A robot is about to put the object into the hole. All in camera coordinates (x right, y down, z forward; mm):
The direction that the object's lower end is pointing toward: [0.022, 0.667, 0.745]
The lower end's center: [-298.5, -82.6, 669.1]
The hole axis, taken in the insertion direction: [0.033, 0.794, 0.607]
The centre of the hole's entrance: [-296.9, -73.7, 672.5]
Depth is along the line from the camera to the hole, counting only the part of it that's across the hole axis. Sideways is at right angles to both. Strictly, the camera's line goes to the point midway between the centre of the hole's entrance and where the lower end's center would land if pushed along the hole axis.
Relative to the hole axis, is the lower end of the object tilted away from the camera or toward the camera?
Away
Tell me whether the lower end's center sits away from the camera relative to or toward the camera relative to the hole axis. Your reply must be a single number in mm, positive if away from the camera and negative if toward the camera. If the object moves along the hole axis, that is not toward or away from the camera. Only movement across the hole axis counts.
+3
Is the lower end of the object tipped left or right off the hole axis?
Right
